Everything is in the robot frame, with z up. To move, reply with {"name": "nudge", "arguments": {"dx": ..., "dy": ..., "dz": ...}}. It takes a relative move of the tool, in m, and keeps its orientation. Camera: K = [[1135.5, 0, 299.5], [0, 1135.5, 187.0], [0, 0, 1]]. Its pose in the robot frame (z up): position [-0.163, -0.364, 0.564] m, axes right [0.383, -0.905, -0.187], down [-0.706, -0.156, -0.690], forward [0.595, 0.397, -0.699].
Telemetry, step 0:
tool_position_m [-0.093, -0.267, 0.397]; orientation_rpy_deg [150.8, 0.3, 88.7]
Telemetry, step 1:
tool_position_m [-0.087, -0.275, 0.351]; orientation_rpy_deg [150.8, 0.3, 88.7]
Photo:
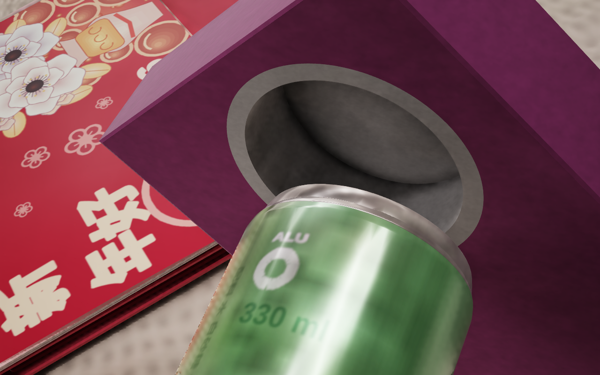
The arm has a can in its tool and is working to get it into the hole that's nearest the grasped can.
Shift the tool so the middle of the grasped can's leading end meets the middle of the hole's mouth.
{"name": "nudge", "arguments": {"dx": 0.023, "dy": 0.013, "dz": 0.001}}

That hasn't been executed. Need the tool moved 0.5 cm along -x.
{"name": "nudge", "arguments": {"dx": -0.005, "dy": 0.000, "dz": 0.000}}

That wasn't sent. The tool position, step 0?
[-0.093, -0.267, 0.397]
